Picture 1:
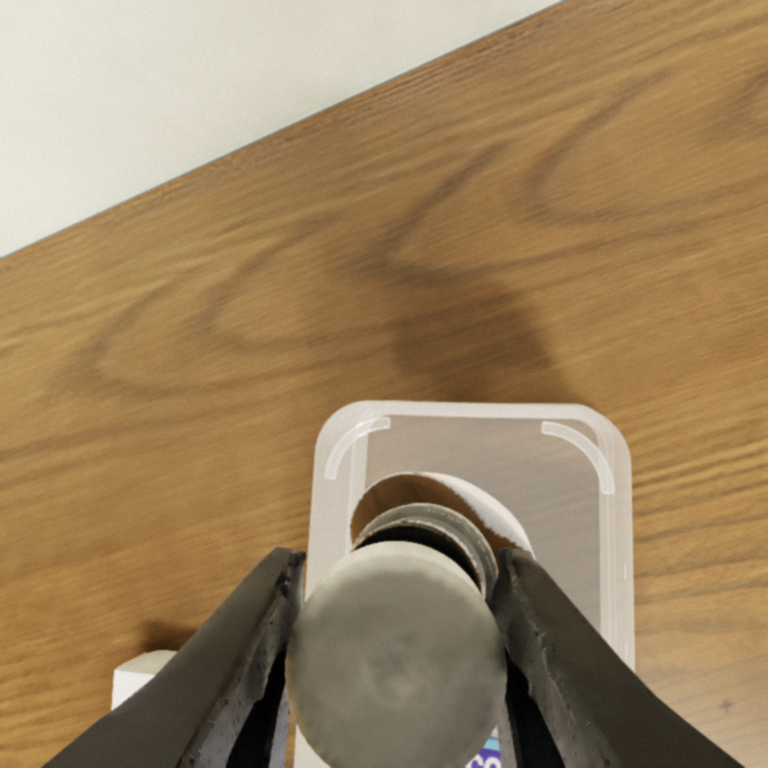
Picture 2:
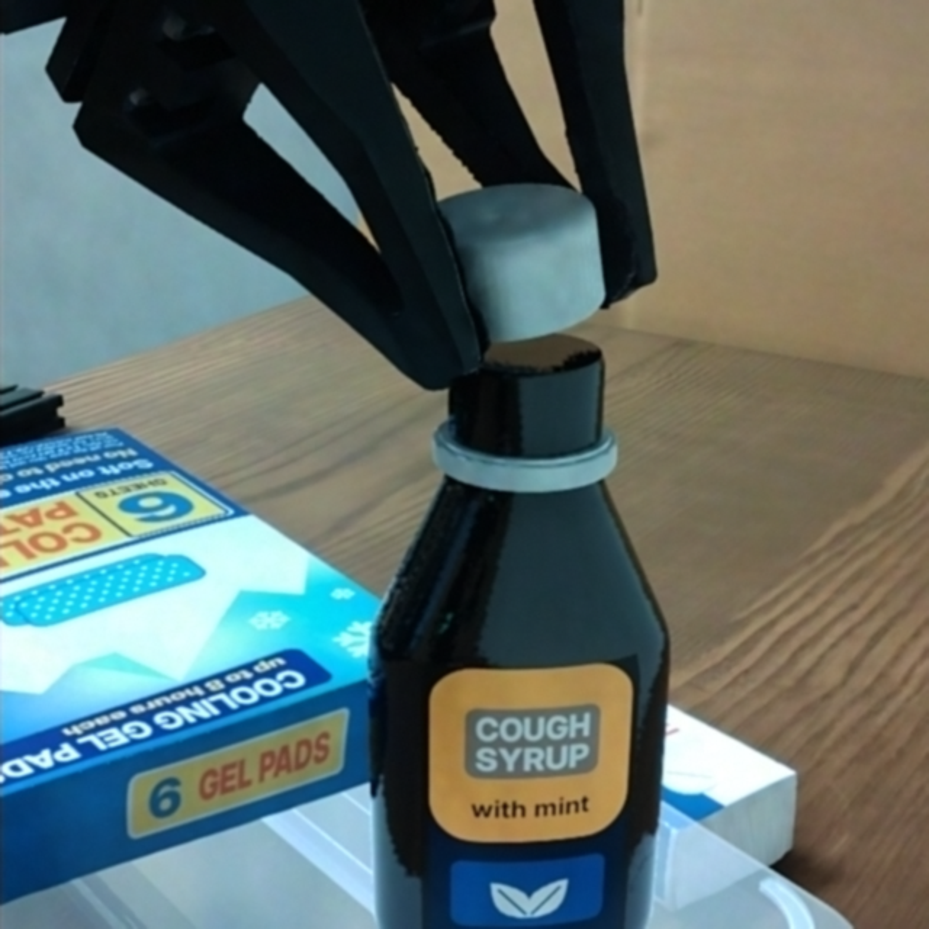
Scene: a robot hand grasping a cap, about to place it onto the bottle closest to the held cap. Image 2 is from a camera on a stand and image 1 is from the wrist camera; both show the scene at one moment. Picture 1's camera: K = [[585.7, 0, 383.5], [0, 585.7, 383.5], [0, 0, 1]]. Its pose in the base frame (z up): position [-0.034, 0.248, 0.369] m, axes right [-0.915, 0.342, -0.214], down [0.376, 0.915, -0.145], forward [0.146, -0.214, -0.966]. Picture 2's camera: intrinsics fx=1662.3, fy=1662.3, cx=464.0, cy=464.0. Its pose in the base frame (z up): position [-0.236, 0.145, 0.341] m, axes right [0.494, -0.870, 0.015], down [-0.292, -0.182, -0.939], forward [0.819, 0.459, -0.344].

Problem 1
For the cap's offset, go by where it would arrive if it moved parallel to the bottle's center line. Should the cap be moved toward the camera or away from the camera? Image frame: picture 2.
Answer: toward the camera
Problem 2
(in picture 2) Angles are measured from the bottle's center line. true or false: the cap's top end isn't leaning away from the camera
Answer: true
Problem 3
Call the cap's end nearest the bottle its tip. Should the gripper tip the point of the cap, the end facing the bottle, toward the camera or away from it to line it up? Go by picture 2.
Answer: Toward the camera
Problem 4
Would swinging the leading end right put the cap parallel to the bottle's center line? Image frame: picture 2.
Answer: no
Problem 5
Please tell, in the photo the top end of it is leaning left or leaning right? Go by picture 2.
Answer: left
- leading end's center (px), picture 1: (396, 639)
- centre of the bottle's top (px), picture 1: (407, 598)
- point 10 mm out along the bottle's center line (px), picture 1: (395, 611)
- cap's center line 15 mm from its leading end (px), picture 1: (395, 671)
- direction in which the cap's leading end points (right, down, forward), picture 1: [0.03, 0.15, 0.99]
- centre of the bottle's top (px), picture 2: (527, 350)
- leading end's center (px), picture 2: (510, 304)
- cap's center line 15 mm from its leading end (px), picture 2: (499, 215)
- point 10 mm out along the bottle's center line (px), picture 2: (529, 289)
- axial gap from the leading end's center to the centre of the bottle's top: 6.4 mm
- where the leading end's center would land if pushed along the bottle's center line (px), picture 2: (509, 342)
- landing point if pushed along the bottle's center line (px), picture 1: (403, 629)
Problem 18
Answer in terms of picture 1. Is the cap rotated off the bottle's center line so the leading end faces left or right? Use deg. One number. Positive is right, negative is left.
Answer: -10.8
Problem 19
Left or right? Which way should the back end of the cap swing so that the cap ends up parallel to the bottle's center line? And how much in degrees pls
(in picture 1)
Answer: left, 10.8 degrees
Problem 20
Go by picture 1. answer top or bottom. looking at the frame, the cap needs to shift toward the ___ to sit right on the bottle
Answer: top
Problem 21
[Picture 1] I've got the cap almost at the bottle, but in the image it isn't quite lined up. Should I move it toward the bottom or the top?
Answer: top
